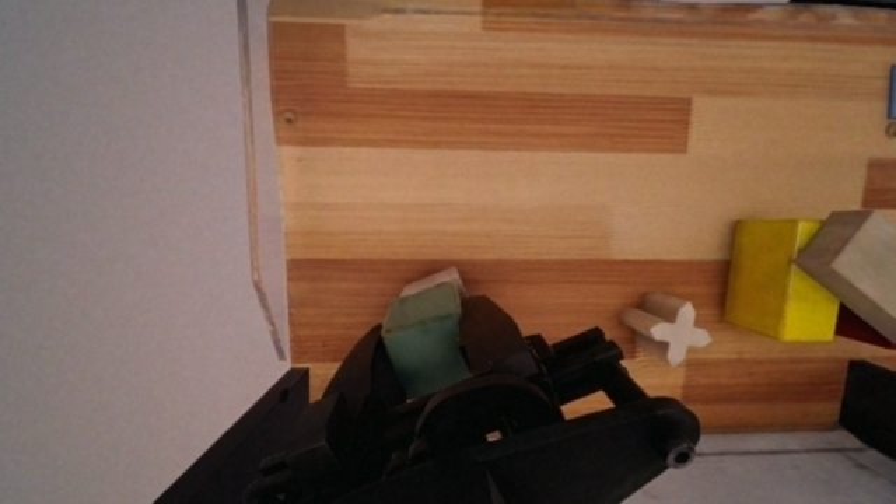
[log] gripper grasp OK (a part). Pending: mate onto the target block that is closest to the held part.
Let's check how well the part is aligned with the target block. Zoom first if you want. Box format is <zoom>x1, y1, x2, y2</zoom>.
<zoom>380, 250, 540, 410</zoom>
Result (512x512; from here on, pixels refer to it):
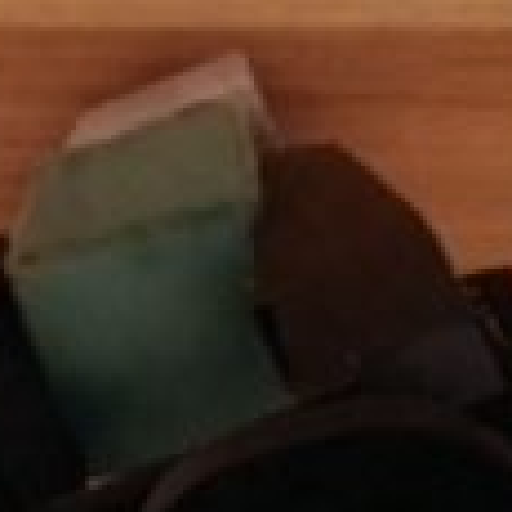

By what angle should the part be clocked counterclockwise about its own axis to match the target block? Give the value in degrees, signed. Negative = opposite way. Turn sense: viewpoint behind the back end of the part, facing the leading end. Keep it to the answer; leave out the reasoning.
+6

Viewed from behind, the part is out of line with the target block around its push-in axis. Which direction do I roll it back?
Counterclockwise

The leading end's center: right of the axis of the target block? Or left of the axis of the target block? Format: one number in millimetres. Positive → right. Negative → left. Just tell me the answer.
-3.5

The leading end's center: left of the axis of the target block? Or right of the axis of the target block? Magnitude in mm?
left, 3.5 mm

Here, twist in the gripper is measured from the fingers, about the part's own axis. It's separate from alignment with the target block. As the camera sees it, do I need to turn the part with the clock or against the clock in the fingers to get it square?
against

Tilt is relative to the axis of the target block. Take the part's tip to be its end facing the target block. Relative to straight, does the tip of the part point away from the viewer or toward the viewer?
toward

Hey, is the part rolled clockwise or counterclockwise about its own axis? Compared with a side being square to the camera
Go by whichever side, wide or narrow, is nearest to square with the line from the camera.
counterclockwise

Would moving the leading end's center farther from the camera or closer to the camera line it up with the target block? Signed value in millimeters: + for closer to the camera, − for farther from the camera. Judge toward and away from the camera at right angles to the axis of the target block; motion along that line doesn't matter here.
+0.7
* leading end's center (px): (167, 222)
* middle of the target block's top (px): (192, 210)
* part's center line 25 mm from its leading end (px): (165, 326)
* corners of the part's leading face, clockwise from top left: (36, 154), (238, 98), (291, 286), (100, 338)
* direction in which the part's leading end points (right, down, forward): [-0.05, -0.24, 0.97]
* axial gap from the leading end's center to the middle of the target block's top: 3.1 mm
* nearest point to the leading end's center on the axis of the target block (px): (192, 217)
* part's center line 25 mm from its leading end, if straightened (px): (164, 295)
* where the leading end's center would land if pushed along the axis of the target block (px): (167, 214)
